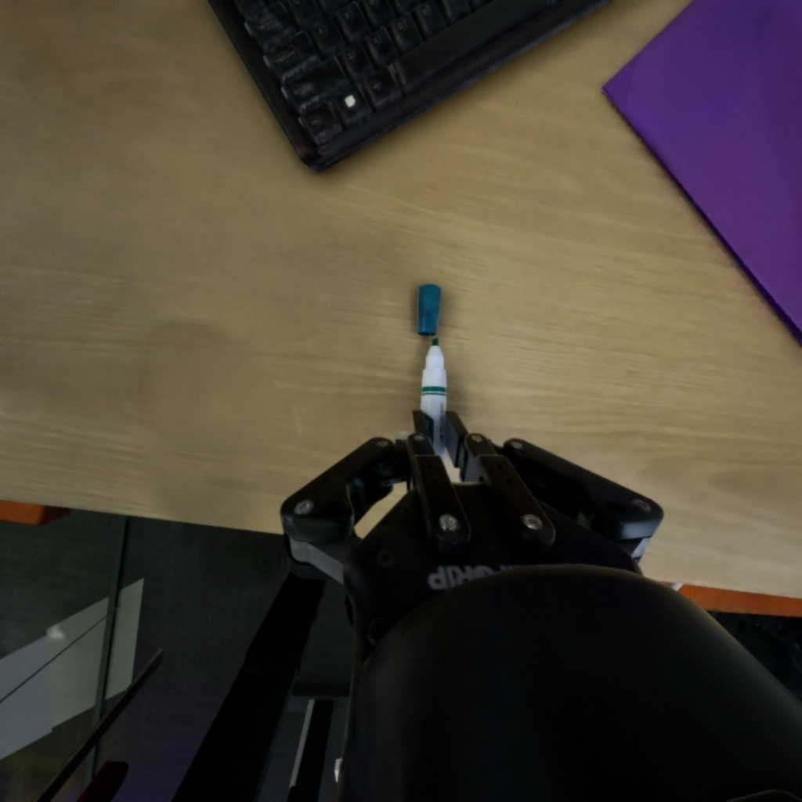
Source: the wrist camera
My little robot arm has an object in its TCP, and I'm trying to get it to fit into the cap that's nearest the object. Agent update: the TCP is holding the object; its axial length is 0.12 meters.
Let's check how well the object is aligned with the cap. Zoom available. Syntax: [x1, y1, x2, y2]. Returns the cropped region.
[390, 300, 490, 400]
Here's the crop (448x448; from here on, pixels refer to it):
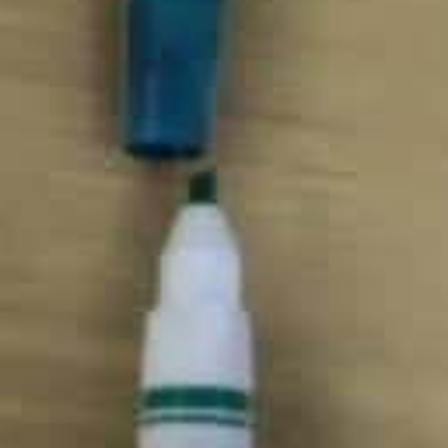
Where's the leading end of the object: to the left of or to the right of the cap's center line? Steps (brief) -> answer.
Leading end at (205, 166), cap at (164, 152)
Gap along the axis ≈ 3.3 mm
Pushed straight in, it lands at (206, 146)
Its miss has a component of 41.3 px right
Scale that way ≈ 6.2 px/mm
Offset = 41.3 / 6.2 = 6.7 mm
=> Right
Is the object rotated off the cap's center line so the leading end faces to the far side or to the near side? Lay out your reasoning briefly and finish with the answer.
If it were straight, the object would be seen about 77° from end-on
It's seen about 70° from end-on
Its rear end leans 77 - 70 = 7° to the near side, so its leading end points to the far side
=> Far side
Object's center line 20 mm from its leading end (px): (201, 289)
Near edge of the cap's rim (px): (164, 142)
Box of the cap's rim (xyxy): [125, 142, 204, 161]
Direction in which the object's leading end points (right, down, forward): [0.04, -0.99, 0.10]
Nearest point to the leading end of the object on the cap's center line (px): (163, 172)
